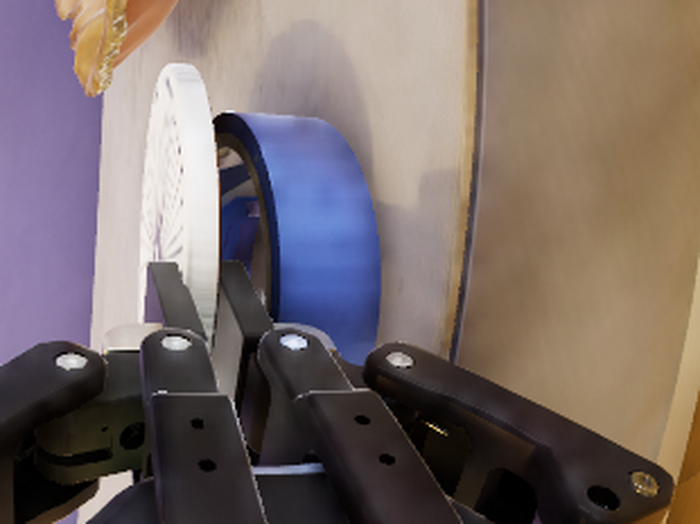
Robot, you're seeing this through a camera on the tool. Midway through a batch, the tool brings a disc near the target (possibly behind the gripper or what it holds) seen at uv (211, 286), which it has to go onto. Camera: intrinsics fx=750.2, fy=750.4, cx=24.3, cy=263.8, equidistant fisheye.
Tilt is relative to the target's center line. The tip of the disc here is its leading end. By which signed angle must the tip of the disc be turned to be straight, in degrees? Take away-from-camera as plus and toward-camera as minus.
+7°
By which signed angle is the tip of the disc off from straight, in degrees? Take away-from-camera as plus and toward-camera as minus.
-7°
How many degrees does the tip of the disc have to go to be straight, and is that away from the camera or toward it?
7°, away from the camera
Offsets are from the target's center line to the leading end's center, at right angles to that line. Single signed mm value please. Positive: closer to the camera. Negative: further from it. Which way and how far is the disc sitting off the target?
-4
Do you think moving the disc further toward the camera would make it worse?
No
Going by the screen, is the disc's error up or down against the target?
The error is up on the screen.
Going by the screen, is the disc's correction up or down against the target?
The correction is down on the screen.
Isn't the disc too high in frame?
Yes
